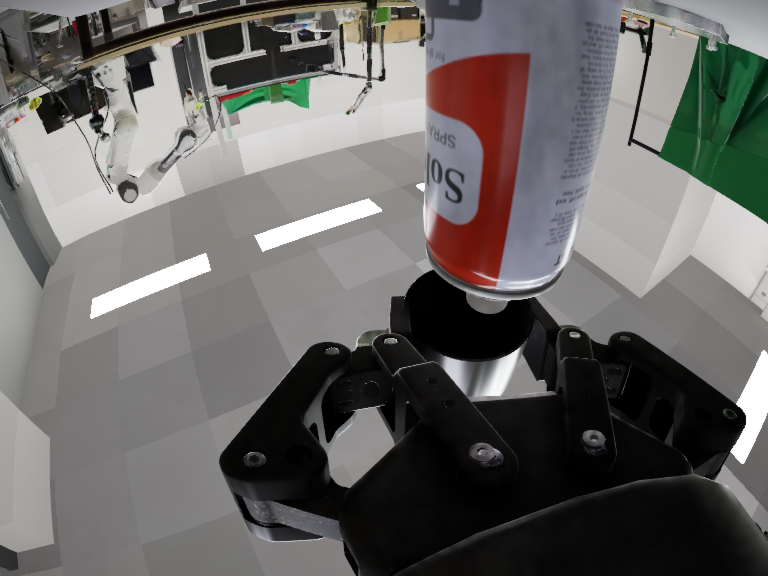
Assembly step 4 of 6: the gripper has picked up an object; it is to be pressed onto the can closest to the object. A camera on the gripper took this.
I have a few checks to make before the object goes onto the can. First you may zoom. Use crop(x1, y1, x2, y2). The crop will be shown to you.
crop(360, 230, 570, 440)
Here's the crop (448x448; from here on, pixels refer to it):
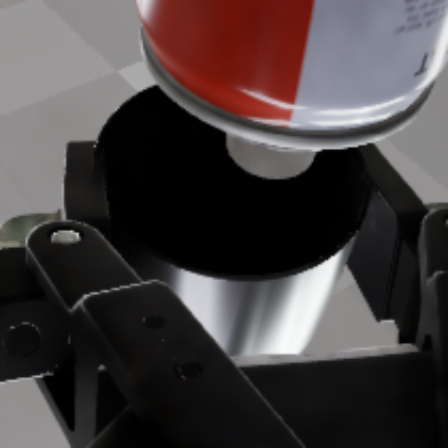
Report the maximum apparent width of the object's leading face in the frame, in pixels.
280 px
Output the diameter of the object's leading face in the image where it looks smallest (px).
203 px
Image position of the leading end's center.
(233, 164)
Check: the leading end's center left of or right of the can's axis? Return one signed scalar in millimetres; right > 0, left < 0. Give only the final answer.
-6
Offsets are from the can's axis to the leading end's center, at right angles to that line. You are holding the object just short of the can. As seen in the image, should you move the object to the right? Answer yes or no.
Yes
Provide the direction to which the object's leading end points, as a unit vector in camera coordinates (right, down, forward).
[-0.03, -0.72, -0.69]
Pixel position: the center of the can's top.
(270, 149)
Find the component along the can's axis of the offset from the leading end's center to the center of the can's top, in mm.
3 mm
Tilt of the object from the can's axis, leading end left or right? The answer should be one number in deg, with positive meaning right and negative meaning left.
+1
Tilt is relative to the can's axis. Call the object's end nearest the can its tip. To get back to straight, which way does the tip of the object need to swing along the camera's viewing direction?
Away from the camera
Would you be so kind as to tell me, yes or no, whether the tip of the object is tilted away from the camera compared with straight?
No
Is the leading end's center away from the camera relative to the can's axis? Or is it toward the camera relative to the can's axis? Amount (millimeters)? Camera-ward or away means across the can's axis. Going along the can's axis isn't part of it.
toward, 2 mm
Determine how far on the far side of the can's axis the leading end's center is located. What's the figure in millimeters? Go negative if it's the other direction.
-2
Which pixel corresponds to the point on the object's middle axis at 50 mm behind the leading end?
(203, 313)
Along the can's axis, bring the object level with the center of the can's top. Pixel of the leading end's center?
(235, 152)
